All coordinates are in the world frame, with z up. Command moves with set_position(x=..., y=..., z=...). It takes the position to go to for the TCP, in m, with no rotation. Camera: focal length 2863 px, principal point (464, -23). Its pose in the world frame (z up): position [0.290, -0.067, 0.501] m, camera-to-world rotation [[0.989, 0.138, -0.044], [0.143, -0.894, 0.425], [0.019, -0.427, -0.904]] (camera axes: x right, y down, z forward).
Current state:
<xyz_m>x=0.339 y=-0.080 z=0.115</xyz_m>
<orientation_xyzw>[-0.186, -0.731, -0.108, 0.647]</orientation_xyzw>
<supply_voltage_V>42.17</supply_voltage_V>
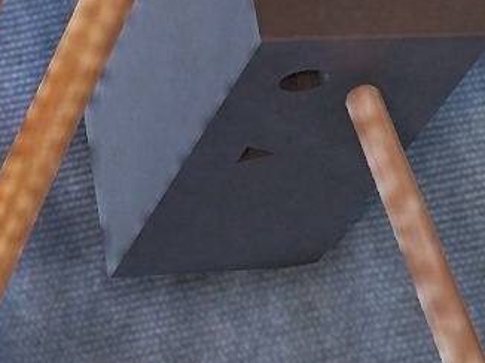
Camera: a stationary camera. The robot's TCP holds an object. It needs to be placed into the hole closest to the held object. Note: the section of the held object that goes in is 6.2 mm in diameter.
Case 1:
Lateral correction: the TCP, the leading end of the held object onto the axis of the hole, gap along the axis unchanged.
set_position(x=0.331, y=-0.083, z=0.117)

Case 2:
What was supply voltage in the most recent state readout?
42.17 V

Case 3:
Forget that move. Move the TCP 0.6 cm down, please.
set_position(x=0.339, y=-0.080, z=0.109)
